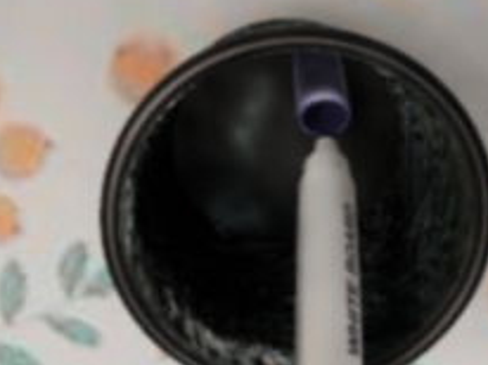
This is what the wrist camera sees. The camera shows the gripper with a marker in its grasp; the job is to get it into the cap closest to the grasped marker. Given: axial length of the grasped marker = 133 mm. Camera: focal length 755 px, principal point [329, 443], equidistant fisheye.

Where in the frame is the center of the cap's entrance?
[324, 117]

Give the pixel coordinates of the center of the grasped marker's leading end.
[326, 134]

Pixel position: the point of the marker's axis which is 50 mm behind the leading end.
[327, 247]

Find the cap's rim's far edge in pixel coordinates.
[326, 133]

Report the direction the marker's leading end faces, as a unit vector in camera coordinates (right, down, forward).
[-0.01, -0.86, 0.52]

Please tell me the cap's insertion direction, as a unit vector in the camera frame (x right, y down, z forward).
[-0.09, -0.92, 0.38]

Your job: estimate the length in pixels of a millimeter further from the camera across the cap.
2.4

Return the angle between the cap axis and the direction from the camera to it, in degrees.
43°

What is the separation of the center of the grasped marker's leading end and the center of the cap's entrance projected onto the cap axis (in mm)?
3.6 mm

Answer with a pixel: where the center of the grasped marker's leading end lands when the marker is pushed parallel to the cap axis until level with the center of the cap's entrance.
[324, 125]

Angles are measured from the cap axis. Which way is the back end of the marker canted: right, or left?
It's canted left.

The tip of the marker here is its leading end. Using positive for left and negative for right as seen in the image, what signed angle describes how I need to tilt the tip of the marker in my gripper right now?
4°

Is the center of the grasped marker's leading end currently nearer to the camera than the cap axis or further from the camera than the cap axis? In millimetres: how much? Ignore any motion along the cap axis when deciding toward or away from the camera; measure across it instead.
further, 3.4 mm

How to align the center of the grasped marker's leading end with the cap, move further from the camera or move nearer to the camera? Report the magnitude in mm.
nearer, 3.4 mm

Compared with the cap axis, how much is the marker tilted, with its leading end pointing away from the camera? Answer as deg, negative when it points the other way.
+9

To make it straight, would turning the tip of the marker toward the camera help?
Yes
